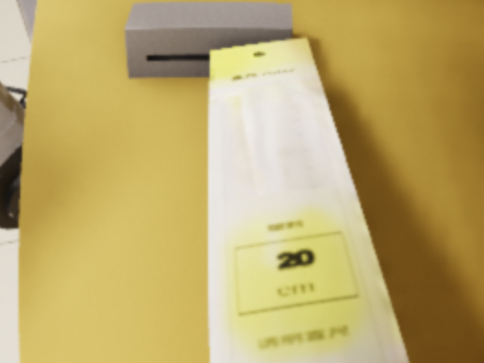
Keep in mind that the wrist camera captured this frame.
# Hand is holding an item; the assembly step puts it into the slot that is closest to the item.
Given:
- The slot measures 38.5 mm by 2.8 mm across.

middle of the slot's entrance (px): (194, 57)
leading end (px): (258, 45)
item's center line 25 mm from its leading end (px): (261, 67)
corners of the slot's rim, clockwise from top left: (146, 55), (243, 54), (243, 60), (146, 61)
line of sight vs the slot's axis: 30°
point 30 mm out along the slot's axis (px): (188, 97)
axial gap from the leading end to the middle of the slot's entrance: 2.0 mm
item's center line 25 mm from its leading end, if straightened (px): (257, 77)
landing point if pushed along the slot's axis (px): (258, 42)
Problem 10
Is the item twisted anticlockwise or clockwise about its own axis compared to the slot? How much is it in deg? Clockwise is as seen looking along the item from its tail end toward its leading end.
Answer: anticlockwise, 9°
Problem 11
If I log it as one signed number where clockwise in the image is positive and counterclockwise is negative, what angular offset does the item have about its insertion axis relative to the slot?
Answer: -9°
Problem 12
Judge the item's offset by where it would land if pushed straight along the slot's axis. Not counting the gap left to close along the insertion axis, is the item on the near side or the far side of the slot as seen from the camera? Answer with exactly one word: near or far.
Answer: near
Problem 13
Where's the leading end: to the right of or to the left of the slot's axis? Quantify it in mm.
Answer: right, 24.2 mm
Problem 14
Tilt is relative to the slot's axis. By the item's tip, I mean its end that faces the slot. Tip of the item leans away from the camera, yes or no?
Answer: Yes
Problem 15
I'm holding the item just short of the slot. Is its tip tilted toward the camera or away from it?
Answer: Away from the camera.
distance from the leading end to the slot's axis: 25.7 mm
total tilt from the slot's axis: 10°
